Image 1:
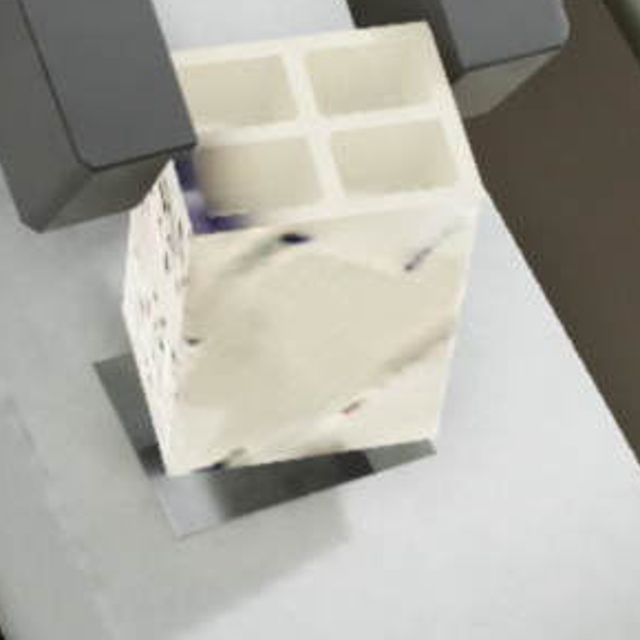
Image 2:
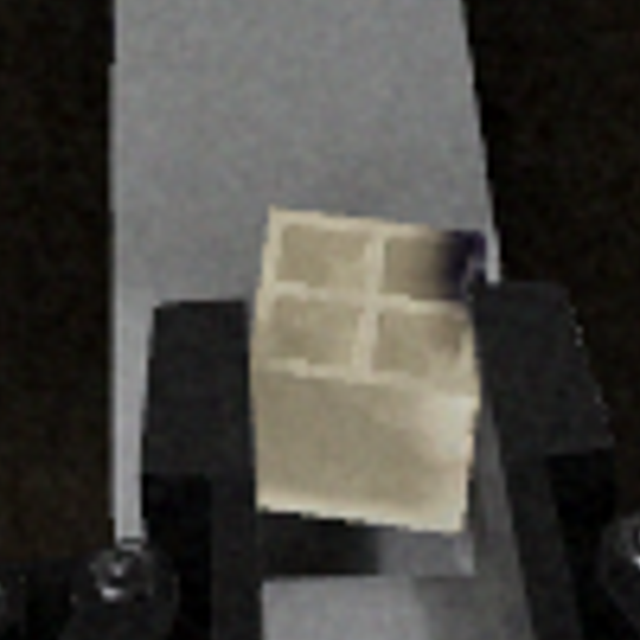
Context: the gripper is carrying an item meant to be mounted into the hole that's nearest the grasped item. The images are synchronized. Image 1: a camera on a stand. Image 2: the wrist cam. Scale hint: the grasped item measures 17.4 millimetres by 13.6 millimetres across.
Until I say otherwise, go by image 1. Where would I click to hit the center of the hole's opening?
[264, 408]

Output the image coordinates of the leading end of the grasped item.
[279, 369]

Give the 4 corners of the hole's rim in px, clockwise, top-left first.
[91, 363], [346, 285], [436, 453], [177, 536]

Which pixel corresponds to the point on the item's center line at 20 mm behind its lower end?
[307, 169]

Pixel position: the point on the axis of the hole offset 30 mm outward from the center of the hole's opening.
[302, 116]

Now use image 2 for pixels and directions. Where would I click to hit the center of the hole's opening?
[360, 493]

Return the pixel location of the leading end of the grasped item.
[363, 440]

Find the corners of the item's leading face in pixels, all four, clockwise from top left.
[270, 352], [470, 377], [461, 534], [251, 506]

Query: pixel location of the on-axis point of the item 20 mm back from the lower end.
[369, 325]

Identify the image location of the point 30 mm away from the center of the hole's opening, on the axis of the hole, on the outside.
[374, 316]

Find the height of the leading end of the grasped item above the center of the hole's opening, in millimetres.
6.4 mm

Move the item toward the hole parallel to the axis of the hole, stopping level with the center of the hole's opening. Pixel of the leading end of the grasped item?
[360, 475]

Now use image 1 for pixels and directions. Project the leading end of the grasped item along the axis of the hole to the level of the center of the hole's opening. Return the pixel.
[271, 428]

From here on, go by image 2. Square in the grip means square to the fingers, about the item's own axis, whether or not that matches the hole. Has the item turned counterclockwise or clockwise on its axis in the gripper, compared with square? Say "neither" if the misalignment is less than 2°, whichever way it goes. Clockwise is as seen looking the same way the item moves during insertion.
Clockwise

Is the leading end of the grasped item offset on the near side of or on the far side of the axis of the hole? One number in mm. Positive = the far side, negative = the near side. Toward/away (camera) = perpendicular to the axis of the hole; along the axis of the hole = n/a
1.6

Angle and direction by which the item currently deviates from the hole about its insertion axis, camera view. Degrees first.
10° clockwise

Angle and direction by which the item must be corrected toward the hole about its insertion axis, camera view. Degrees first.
10° counterclockwise

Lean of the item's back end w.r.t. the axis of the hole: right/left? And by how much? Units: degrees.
Left, 1°

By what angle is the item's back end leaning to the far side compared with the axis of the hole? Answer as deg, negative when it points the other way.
-1
